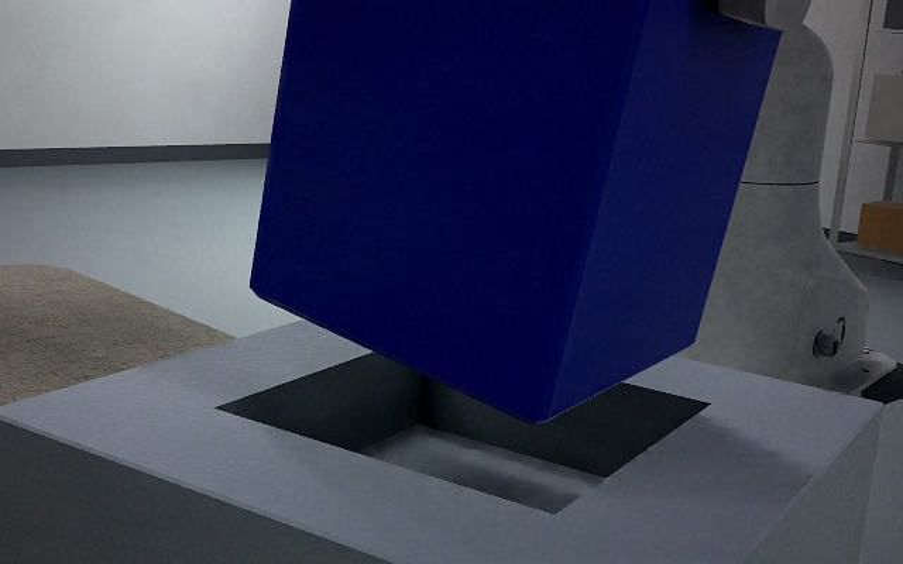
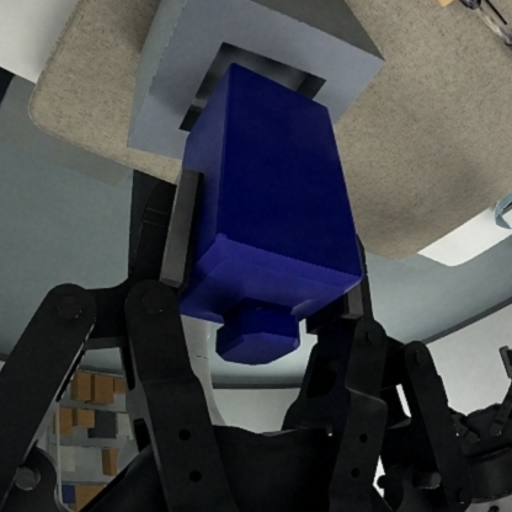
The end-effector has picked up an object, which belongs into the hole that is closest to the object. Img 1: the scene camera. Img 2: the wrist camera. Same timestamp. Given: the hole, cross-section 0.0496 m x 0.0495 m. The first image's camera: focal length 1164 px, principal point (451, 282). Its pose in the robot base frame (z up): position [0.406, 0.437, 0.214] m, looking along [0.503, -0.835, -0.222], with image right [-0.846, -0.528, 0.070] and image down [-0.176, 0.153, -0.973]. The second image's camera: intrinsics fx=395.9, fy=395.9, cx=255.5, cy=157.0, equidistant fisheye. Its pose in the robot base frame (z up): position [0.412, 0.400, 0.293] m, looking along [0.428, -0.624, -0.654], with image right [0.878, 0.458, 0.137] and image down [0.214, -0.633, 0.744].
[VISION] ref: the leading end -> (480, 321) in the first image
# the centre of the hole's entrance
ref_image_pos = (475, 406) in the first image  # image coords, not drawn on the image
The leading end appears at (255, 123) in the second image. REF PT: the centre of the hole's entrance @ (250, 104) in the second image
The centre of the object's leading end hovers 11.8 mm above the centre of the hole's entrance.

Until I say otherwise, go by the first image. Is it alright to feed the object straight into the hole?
Not yet. Swing the object's back end 7 degrees left and 6 degrees farther from the camera, pivoting on its leading end. Twist it 2 degrees counterclockwise, as seen from its back end. Then push it straight in.
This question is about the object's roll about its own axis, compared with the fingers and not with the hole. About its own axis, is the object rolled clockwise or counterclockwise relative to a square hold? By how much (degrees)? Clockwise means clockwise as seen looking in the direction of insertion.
Clockwise, 6 degrees
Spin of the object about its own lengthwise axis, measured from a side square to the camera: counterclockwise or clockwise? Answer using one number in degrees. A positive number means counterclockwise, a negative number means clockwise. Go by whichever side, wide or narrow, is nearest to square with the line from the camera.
-29
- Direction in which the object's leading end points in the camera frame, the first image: [-0.19, 0.93, 0.32]
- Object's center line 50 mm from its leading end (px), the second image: (255, 219)
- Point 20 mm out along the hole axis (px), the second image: (257, 136)
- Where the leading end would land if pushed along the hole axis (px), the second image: (251, 104)
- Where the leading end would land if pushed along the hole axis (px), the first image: (474, 405)
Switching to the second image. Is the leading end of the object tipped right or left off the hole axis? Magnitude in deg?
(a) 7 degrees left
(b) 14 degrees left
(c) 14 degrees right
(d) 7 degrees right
d
